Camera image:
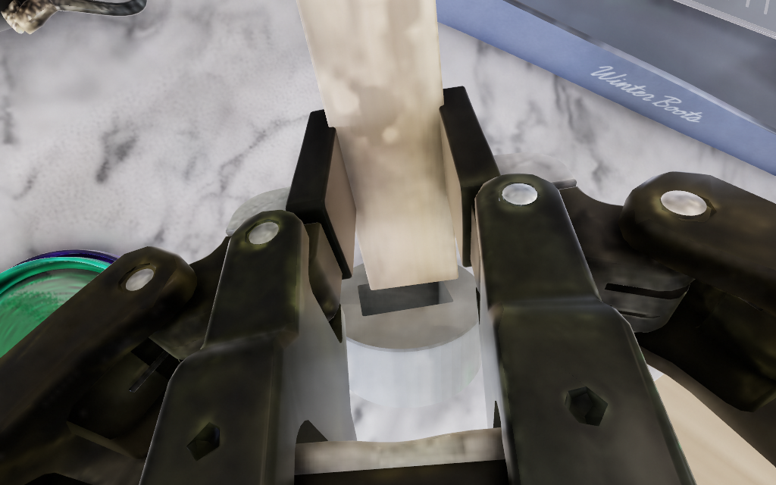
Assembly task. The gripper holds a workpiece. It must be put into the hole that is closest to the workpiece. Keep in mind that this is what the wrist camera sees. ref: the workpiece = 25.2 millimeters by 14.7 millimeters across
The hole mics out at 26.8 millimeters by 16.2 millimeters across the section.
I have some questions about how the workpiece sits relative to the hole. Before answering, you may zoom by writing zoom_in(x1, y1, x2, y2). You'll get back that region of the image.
zoom_in(130, 0, 600, 470)
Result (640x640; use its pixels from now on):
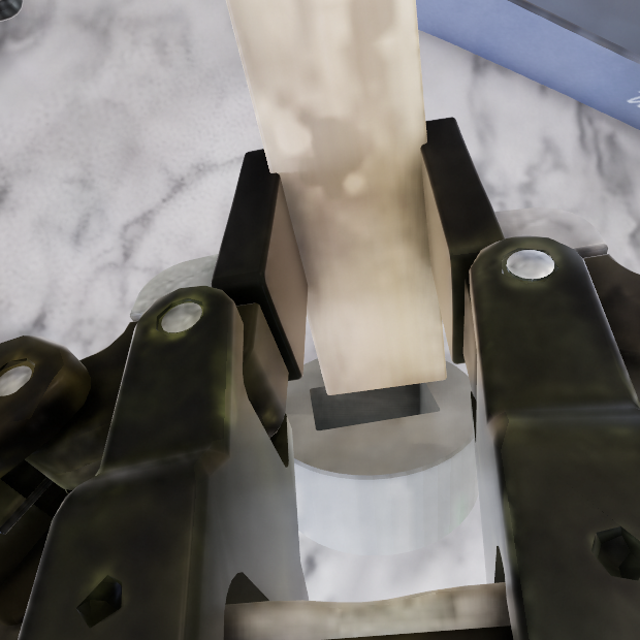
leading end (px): (384, 367)
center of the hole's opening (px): (371, 399)
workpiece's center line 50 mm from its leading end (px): (345, 133)
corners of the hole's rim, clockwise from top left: (309, 388), (419, 371), (441, 411), (316, 431)
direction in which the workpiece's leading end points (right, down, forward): [0.17, 0.82, 0.55]
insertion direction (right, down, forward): [0.07, 0.89, 0.46]
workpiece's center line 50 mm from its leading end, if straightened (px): (371, 124)
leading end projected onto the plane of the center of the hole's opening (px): (385, 393)
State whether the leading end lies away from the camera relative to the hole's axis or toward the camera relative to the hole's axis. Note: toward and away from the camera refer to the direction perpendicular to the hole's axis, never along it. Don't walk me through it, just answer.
away
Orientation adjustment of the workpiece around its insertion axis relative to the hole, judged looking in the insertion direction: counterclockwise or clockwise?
counterclockwise
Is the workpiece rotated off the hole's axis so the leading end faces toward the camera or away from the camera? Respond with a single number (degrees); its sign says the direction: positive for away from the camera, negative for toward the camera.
+7
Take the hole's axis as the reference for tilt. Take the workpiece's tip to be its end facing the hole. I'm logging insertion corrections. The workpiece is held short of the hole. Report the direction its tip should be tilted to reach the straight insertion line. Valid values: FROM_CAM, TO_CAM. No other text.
TO_CAM
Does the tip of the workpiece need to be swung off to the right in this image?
No.
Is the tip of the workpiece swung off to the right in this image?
Yes.
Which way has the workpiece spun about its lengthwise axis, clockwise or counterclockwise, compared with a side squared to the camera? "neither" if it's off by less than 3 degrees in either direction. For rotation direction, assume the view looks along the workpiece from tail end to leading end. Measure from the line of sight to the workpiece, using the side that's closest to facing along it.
neither
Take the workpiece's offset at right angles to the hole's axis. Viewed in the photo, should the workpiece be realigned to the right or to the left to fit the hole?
Left
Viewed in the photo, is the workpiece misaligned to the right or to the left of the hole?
Right
